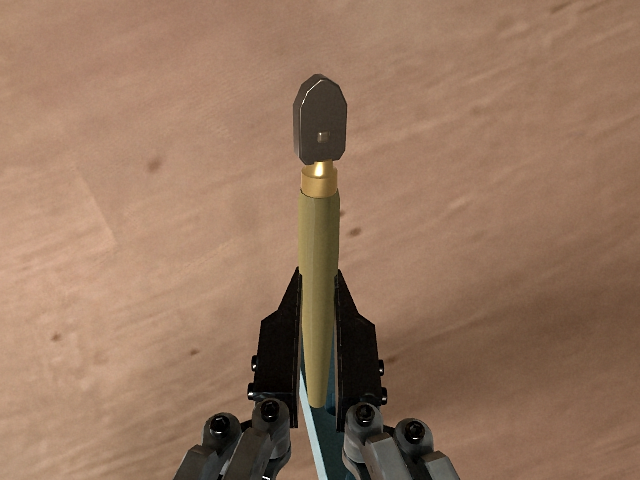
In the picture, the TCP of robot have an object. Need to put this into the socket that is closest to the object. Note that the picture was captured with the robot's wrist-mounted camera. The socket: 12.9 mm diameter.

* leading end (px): (317, 400)
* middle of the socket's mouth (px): (337, 403)
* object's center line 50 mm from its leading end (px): (317, 325)
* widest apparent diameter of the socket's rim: 27 px
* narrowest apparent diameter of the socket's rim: 24 px
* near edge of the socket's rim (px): (337, 416)
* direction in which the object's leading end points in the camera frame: [-0.01, 0.82, 0.57]
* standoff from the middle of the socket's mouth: 6 mm
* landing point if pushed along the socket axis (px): (317, 407)
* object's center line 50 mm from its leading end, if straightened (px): (315, 331)

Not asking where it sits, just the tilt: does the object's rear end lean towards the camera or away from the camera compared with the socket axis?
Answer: away

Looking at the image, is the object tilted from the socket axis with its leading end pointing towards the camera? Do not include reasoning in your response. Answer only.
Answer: yes

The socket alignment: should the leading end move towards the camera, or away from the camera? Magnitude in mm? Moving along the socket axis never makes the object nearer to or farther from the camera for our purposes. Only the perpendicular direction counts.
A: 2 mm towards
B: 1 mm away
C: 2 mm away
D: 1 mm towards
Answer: C

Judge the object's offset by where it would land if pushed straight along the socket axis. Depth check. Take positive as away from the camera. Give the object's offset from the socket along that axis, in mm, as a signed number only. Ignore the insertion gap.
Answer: -2

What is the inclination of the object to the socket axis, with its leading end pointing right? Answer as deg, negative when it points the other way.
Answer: -0.8
